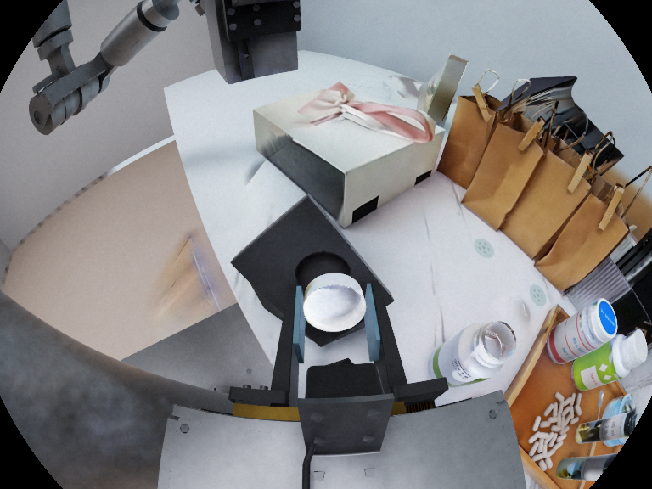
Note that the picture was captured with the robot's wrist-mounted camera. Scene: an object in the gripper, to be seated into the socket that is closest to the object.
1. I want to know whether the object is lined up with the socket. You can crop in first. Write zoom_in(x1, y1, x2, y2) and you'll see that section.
zoom_in(230, 210, 380, 360)
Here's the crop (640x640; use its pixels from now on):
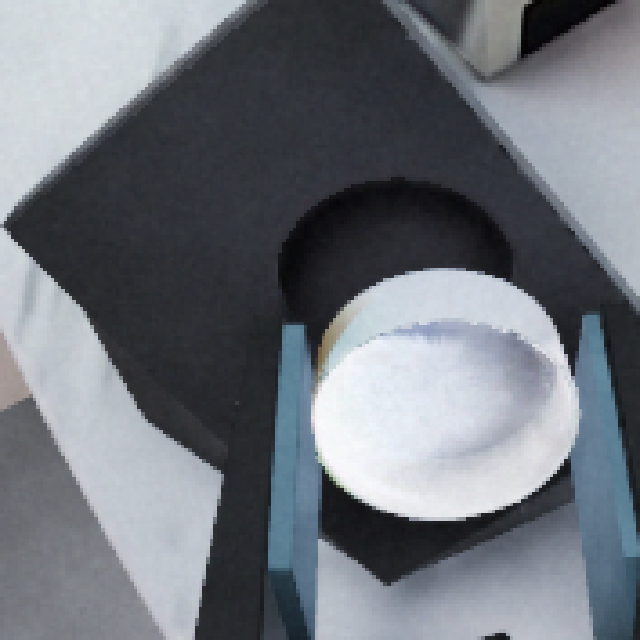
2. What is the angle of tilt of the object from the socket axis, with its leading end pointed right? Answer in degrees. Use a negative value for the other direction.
+1
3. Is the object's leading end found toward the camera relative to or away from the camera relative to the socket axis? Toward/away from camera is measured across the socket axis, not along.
away
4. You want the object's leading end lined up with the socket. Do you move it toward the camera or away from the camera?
toward
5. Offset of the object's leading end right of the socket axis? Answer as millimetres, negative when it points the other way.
+6
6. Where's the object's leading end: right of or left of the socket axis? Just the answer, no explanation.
right
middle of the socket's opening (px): (396, 292)
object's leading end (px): (440, 369)
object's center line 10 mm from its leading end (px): (443, 411)
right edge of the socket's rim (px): (518, 284)
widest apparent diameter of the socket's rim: 244 px
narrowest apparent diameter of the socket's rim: 214 px
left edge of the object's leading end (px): (317, 375)
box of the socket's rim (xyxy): [274, 179, 517, 393]
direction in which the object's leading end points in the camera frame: [-0.02, -0.45, 0.89]
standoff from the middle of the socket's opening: 15 mm
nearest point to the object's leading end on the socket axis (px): (397, 337)
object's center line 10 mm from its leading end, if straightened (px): (443, 405)
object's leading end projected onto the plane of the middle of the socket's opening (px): (436, 322)
